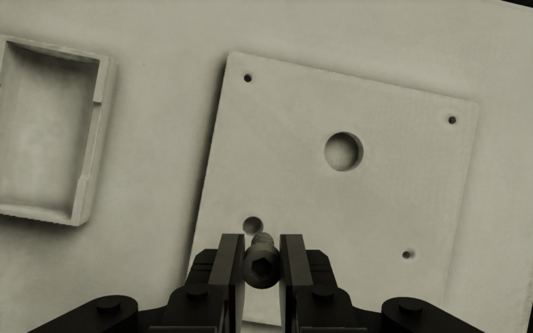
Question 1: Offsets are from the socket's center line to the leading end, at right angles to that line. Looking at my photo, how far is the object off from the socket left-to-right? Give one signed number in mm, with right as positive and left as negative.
+0.7 mm
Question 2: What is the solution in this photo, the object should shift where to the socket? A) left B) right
A
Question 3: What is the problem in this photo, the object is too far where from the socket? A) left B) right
B
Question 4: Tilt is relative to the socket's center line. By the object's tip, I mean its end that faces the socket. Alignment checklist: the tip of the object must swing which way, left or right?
left
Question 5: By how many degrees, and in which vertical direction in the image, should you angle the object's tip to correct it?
6° down
